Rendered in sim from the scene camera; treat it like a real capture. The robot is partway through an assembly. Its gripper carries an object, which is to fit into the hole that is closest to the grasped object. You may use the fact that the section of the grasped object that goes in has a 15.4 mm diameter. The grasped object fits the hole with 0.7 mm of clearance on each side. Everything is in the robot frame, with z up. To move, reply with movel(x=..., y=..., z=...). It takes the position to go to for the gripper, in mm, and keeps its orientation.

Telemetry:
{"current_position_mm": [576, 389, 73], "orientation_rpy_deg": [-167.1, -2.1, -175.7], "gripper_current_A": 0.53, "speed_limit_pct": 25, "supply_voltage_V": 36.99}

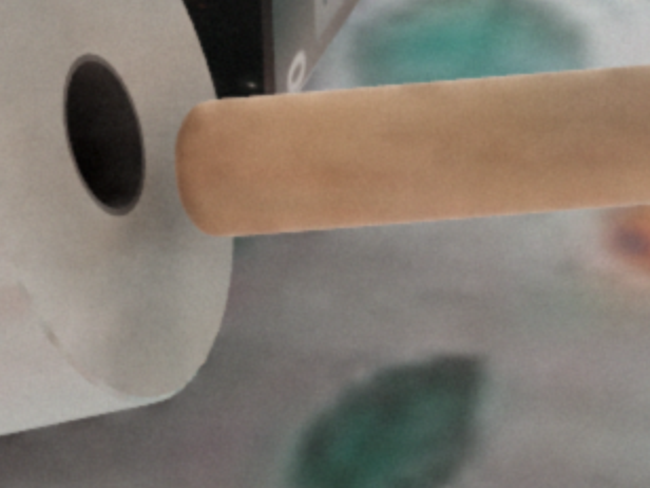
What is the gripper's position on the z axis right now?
73
